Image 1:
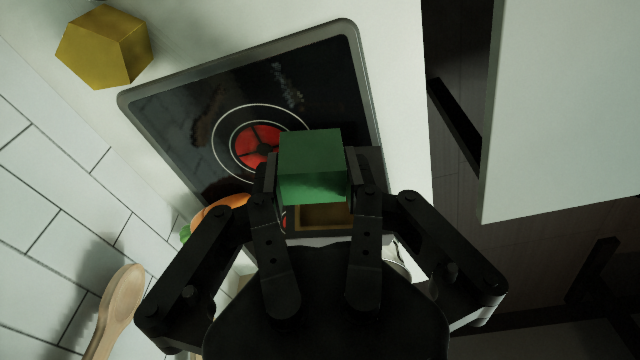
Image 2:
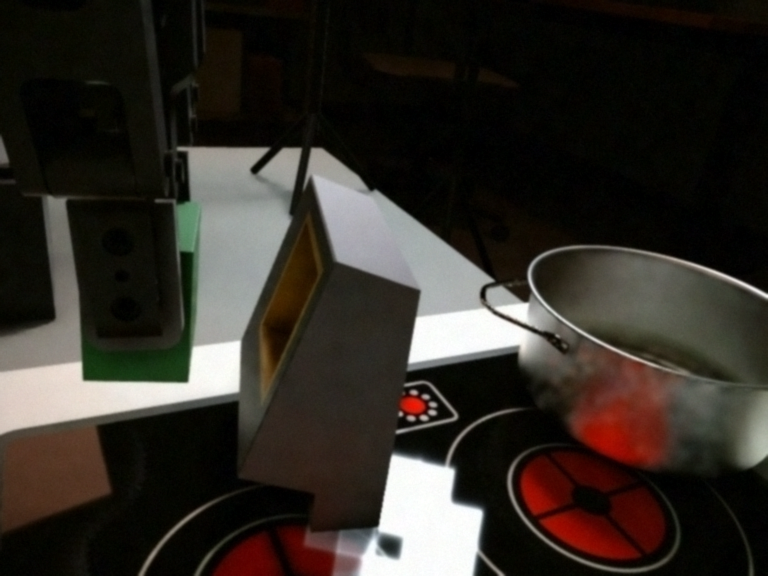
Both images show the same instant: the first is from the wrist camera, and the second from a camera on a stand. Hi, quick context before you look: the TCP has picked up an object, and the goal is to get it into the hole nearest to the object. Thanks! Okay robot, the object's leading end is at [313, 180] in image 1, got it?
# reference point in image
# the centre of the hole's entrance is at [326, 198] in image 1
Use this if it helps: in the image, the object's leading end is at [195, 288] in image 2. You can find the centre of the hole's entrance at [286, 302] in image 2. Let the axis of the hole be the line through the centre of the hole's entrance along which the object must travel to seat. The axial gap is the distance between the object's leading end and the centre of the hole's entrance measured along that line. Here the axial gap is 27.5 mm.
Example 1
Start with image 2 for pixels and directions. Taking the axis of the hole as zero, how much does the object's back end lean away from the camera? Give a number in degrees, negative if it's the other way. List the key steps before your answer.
If it were straight, the object would be seen about 86° from end-on
It's seen about 92° from end-on
Its back end leans 92 - 86 = 6° further from the camera, so its leading end points nearer to the camera
So: 6
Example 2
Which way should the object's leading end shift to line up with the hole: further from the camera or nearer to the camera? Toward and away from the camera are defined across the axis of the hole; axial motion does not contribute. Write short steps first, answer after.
Image 2: leading end at [195, 288], hole at [286, 302]
Image 1: leading end at [313, 180], hole at [326, 198]
Let g be the gap along the axis, d the offset away from image 2's camera, and s the offset downward in image 2
s ≈ 3.8 mm
In image 2 it looks 25.3 mm out along the axis: 0.98 g + 0.21 d = 25.3
In image 1 it looks -8.5 mm across the axis (right is positive): 0.86 d - 0.51 s = -8.5
Solving: g = 27.5 mm, d = -7.6 mm
So: further
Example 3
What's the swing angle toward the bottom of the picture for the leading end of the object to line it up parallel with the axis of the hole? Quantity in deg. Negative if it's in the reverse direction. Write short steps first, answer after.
Leading end at [195, 288]
10 mm back along its center line: [157, 286]
If it were straight, that would be at [159, 277]
The difference has a component of 9.1 px toward the bottom of the picture
At about 3.66 px/mm, that's 9.1 / 3.66 = 2.5 mm
Its back end leans asin(2.5 / 10) = 14° that way, so its leading end points toward the top of the picture
So: 14
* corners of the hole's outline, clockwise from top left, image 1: [298, 175], [351, 172], [357, 224], [298, 226]
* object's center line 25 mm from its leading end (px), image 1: [311, 150]
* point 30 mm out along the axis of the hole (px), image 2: [189, 272]
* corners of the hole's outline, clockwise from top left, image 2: [306, 220], [318, 274], [264, 394], [262, 324]
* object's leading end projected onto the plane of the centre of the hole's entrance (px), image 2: [288, 316]
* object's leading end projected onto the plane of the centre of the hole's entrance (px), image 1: [314, 199]
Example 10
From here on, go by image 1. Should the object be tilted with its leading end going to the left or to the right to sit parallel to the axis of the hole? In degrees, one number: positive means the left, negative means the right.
1
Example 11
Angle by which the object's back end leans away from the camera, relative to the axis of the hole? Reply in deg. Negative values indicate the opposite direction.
16
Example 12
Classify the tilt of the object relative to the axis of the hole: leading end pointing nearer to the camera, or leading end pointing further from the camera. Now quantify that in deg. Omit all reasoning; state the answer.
nearer, 16°
